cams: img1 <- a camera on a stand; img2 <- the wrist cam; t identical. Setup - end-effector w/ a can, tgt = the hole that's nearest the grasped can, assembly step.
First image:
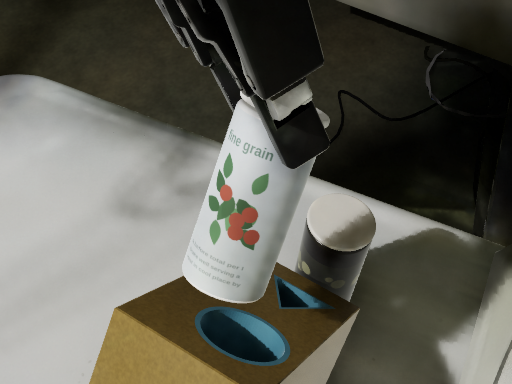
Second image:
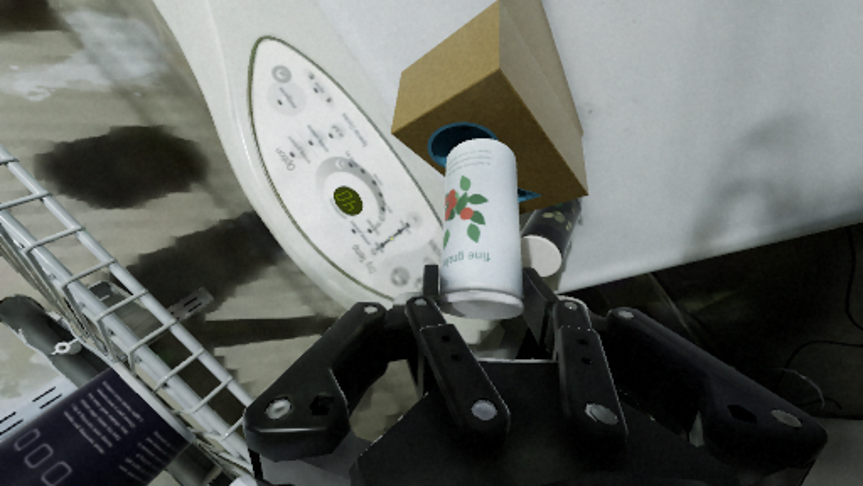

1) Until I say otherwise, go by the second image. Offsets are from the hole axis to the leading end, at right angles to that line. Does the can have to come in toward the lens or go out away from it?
out

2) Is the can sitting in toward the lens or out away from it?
in
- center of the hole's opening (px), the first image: [242, 334]
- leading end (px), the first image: [222, 282]
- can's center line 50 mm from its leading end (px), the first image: [257, 188]
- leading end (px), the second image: [480, 161]
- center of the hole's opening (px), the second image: [463, 149]
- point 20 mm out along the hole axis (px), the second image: [461, 173]
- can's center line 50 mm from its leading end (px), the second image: [479, 235]
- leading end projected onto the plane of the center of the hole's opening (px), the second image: [481, 133]
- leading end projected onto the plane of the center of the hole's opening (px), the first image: [207, 319]
